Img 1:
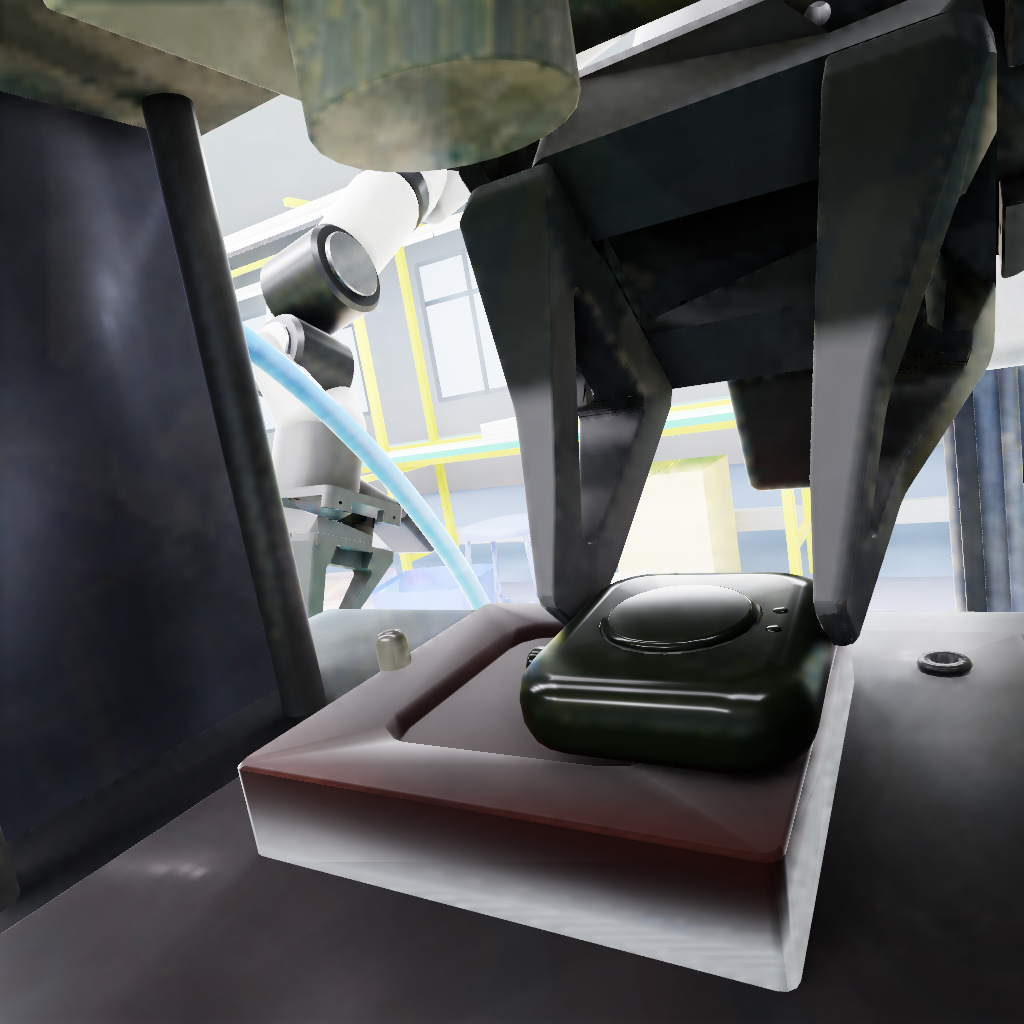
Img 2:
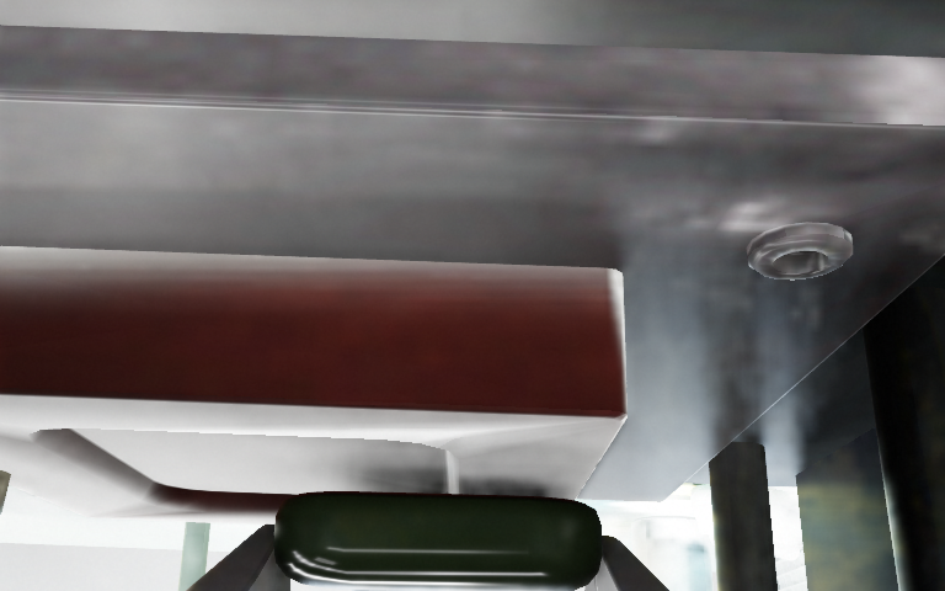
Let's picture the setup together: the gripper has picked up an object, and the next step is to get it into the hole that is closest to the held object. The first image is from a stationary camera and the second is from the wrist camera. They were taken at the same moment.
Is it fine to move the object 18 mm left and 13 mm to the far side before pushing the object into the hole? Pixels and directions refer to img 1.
No. Tilt the object's back end 4.0 degrees to the far side, pivoting on its leading end. Then make that move, and slide it straight in.
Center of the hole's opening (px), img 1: (569, 675)
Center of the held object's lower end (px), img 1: (688, 681)
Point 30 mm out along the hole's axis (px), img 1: (541, 502)
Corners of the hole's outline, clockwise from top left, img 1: (362, 736), (520, 620), (745, 623), (659, 773)
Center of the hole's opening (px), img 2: (276, 483)
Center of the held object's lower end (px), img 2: (442, 511)
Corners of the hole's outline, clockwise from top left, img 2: (0, 425), (457, 442), (459, 521), (157, 510)
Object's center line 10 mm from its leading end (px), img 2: (440, 589)
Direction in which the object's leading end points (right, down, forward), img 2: [0.03, -0.95, 0.32]
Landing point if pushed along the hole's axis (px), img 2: (443, 495)
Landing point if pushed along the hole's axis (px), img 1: (690, 694)
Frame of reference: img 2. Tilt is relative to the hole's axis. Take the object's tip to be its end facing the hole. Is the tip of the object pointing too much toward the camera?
Yes
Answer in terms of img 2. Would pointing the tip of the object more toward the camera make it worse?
Yes
